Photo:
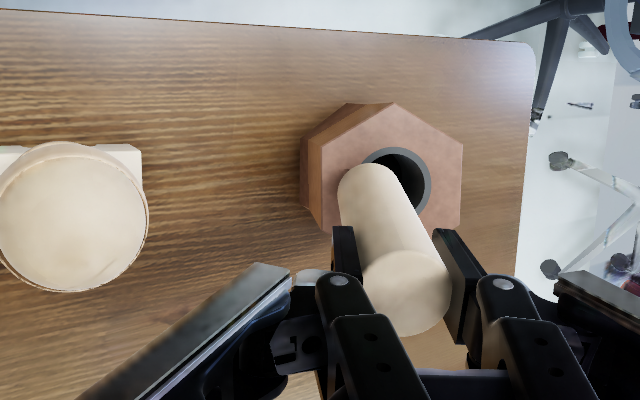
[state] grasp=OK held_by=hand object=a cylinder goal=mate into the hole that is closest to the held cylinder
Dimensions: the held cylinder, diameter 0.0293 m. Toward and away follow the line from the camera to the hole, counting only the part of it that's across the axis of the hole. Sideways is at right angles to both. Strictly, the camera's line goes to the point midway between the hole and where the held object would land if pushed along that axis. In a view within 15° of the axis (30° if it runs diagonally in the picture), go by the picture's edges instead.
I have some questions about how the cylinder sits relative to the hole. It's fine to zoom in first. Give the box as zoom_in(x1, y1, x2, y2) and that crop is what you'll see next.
zoom_in(260, 80, 540, 360)
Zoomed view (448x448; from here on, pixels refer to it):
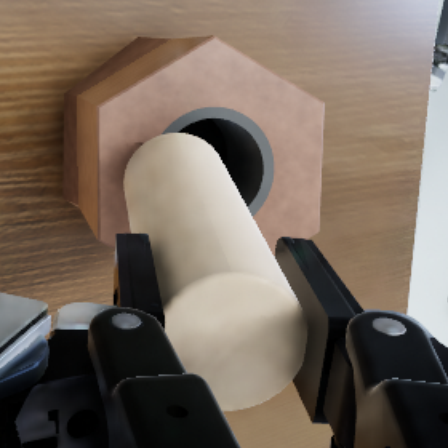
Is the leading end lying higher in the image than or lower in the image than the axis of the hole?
Lower
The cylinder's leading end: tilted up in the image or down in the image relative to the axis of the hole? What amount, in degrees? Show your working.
Leading end at [174, 180]
50 mm back along its center line: [198, 253]
If it were straight, that would be at [223, 215]
The difference has a component of 45.9 px down in the image
At about 4.36 px/mm, that's 45.9 / 4.36 = 10.5 mm
Its back end leans asin(10.5 / 50) = 12° that way, so its leading end points up in the image
Answer: Up, 12 deg
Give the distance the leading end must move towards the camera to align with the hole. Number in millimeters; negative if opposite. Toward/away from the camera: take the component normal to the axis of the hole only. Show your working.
Leading end at [174, 180], hole at [212, 171]
Gap along the axis ≈ 4.3 mm
Pushed straight in, it lands at [170, 178]
Its miss has a component of 31.5 px towards the camera
Scale that way ≈ 3.25 px/mm
Offset = 31.5 / 3.25 = 9.7 mm
Answer: -9.7
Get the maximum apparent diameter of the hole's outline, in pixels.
107 px
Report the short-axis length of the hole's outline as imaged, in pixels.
102 px
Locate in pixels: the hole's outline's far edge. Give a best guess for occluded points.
[255, 197]
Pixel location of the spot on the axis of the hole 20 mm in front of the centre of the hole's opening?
[232, 182]
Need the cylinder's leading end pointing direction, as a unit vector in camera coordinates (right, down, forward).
[-0.02, -0.35, 0.94]
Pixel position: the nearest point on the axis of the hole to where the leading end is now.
[216, 173]
